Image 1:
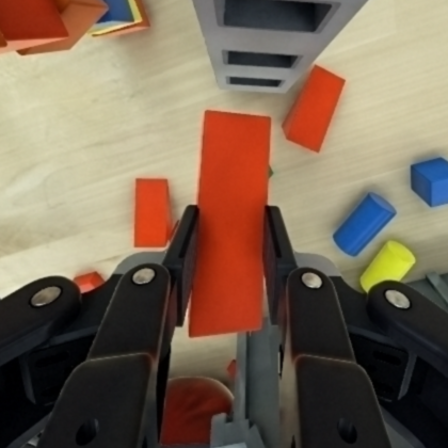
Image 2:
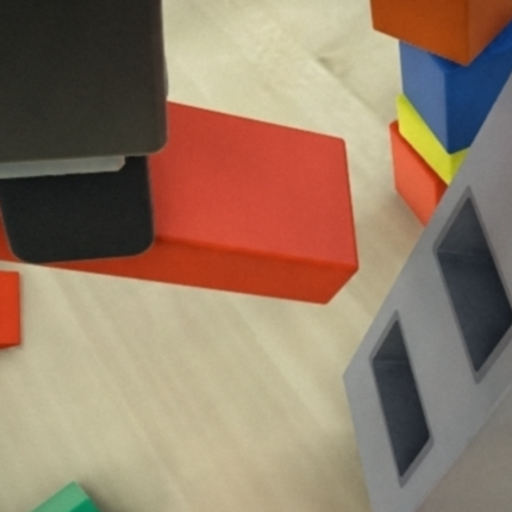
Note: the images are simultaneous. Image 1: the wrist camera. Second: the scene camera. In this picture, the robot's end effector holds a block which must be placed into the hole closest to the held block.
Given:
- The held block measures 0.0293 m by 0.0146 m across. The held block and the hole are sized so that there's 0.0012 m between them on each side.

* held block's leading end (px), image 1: (236,116)
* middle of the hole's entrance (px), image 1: (260,60)
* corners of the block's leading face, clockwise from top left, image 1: (205,109), (272,116), (261,121), (202,115)
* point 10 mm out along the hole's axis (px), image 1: (259,81)
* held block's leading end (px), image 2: (337,221)
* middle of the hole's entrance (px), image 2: (472,282)
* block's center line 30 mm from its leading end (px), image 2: (183,194)
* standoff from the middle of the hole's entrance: 27.2 mm
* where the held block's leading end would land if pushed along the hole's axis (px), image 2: (464,235)
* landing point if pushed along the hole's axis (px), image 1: (239,56)
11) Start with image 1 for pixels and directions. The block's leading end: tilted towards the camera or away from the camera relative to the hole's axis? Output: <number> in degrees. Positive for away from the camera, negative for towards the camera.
4
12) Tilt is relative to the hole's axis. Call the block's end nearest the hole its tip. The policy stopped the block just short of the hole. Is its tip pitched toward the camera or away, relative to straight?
Its tip is pitched away from the camera.
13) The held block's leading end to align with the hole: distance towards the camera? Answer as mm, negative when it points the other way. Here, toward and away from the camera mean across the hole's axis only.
-2.9
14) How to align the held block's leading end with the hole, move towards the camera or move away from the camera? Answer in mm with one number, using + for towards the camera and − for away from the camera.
-2.9
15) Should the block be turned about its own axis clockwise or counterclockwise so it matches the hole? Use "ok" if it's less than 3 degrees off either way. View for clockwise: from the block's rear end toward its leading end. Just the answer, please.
counterclockwise
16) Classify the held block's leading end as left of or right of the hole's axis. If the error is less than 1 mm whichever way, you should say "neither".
left
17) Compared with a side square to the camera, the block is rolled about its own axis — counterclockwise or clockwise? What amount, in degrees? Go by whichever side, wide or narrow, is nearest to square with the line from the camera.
clockwise, 11 degrees
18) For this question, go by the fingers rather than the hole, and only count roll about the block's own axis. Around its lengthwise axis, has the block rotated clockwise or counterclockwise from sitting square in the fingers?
clockwise
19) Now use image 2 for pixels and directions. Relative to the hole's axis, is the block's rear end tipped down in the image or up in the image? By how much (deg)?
up, 3 degrees
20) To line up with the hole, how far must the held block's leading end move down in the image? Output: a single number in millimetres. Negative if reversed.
9.1
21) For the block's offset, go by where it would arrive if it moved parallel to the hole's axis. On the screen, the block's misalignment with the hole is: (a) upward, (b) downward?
(a) upward
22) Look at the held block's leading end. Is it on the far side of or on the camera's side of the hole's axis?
far side
